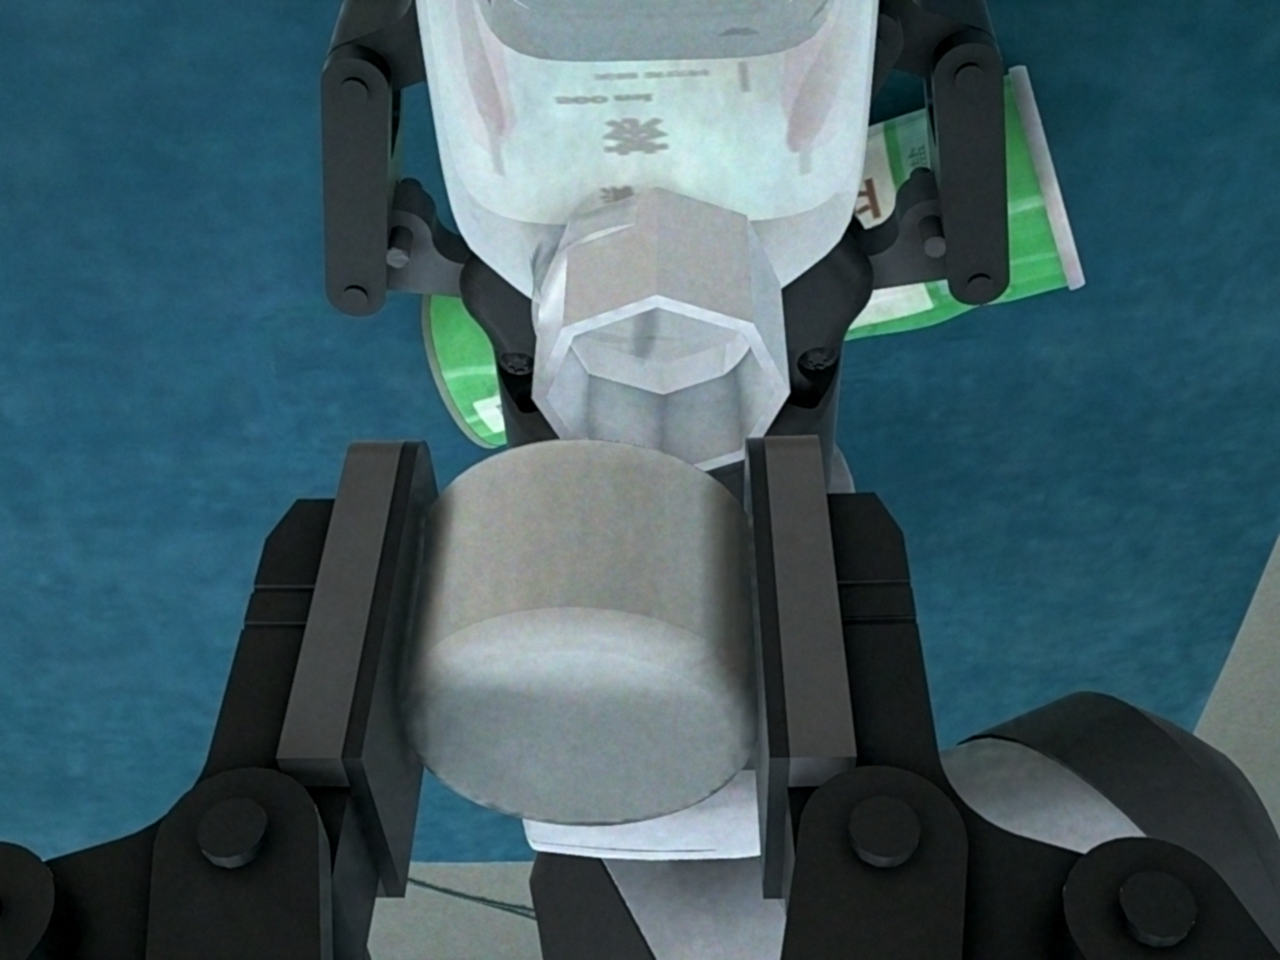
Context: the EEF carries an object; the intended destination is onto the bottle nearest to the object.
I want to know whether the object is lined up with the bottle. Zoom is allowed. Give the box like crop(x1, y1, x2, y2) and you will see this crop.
crop(120, 200, 850, 930)
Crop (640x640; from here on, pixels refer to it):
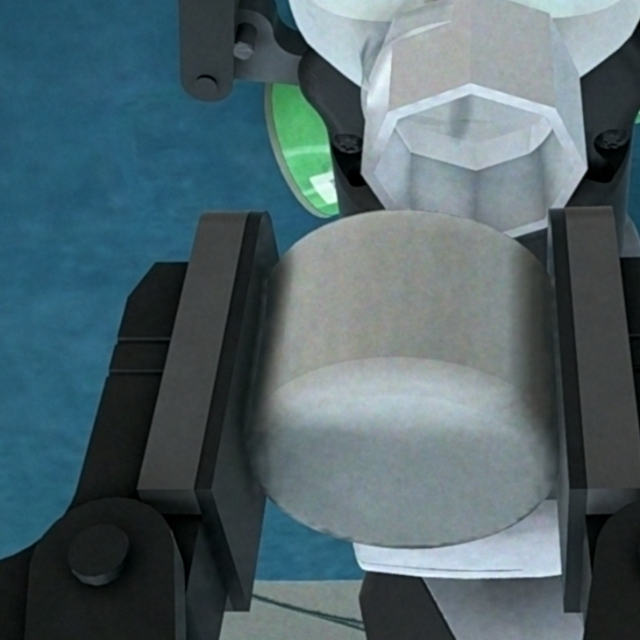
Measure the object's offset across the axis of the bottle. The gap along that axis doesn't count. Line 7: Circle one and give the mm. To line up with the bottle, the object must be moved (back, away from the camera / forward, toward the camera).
Forward, toward the camera, 4 mm
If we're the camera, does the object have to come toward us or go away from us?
toward us
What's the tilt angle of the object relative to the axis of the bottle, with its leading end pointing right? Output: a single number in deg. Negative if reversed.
0
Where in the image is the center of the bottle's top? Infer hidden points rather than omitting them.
(473, 171)
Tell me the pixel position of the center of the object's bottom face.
(412, 311)
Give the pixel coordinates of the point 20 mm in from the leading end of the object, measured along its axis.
(403, 464)
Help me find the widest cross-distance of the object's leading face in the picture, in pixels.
295 px
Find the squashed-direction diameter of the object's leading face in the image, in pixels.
191 px
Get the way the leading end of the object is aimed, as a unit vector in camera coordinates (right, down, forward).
[0.02, -0.73, 0.69]
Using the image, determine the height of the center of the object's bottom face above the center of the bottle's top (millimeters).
18 mm
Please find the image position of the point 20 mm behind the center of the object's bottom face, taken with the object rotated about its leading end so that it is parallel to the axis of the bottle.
(405, 464)
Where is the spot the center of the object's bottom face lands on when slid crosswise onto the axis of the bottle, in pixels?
(473, 288)
